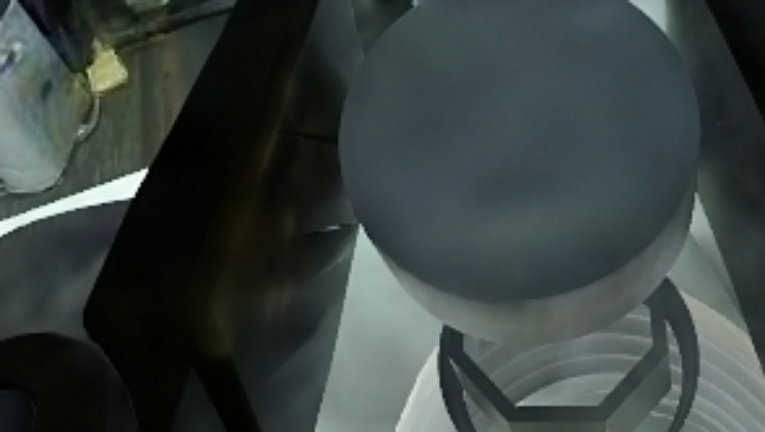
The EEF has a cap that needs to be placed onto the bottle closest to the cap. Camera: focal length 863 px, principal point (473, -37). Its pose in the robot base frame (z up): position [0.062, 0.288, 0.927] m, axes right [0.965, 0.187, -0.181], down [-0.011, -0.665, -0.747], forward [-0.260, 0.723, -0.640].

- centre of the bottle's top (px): (555, 310)
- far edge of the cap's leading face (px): (495, 41)
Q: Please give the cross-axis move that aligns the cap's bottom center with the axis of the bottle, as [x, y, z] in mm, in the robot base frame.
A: [0.2, -2.0, 0.0]
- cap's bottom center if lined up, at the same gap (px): (527, 194)
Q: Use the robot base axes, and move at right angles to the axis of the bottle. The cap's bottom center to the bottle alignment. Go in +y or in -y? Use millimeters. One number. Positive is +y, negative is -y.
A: -2.0
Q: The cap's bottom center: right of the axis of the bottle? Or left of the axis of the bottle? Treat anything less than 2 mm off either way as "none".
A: none
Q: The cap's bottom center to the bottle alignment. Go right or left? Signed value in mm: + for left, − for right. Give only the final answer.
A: 0.5
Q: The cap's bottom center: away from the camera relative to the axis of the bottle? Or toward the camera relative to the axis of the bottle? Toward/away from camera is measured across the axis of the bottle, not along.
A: away
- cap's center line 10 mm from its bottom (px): (515, 120)
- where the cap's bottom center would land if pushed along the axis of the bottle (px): (555, 290)
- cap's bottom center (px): (528, 174)
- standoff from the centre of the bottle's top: 19.7 mm
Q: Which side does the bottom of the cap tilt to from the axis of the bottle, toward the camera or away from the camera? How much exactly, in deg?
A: away, 12 degrees
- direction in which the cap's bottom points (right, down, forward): [0.15, 0.60, 0.78]
